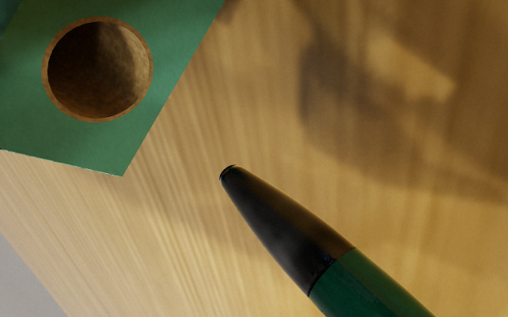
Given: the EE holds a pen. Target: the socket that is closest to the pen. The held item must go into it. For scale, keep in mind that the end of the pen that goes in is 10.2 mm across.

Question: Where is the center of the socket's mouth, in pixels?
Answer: (103, 72)

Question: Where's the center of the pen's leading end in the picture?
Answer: (227, 171)

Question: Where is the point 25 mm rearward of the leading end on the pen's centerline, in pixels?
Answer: (347, 286)

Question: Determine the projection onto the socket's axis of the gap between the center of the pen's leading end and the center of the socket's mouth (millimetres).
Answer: 28.9 mm

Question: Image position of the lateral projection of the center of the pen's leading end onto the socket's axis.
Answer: (239, 160)

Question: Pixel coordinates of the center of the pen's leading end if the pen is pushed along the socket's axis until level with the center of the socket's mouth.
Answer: (89, 82)

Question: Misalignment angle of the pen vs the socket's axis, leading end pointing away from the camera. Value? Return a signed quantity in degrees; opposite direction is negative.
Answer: 0

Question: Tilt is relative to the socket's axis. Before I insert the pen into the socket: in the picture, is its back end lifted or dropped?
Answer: Dropped

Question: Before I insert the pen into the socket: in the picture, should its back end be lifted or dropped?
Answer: Lifted

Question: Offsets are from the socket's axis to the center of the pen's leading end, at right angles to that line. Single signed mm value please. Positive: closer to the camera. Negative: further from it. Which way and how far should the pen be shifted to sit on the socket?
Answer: -0.8

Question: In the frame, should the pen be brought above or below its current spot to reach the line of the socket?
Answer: Above

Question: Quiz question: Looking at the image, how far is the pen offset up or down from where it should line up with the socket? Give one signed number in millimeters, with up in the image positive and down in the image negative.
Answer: -2.5 mm
